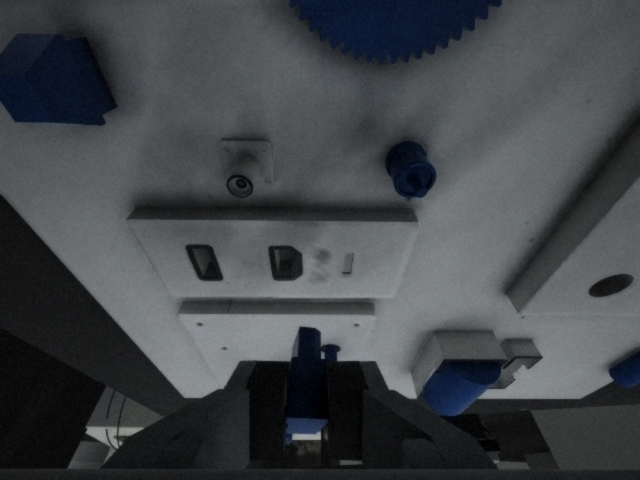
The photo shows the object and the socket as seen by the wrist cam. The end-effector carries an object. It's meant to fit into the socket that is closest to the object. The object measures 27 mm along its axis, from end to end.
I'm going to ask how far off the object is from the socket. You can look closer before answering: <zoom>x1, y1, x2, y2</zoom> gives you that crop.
<zoom>190, 180, 440, 430</zoom>
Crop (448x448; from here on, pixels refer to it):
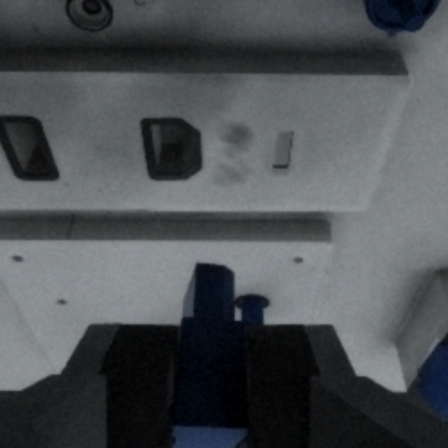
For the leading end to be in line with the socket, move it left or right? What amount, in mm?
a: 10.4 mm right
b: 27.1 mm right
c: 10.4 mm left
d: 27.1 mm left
c
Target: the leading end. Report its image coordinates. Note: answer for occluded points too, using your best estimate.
(208, 284)
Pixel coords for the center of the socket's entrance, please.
(172, 150)
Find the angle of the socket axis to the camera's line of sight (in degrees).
48°
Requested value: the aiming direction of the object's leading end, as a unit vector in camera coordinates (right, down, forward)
[0.00, -0.71, 0.70]
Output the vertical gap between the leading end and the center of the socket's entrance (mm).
34.8 mm
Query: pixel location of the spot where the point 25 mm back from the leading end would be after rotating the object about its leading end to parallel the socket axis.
(203, 426)
